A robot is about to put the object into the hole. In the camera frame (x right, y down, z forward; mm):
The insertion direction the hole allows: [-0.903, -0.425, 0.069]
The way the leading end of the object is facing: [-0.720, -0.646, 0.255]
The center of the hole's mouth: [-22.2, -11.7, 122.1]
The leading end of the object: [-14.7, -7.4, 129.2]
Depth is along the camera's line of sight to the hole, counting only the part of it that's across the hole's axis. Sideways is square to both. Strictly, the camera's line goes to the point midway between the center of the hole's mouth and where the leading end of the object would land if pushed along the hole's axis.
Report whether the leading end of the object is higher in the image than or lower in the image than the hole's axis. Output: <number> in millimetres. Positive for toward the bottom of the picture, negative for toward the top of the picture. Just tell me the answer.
+1

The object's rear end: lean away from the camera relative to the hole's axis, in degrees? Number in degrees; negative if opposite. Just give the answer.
-11.6

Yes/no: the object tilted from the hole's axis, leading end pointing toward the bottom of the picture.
no

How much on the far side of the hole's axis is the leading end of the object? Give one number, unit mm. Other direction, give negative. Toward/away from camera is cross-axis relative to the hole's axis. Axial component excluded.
+8
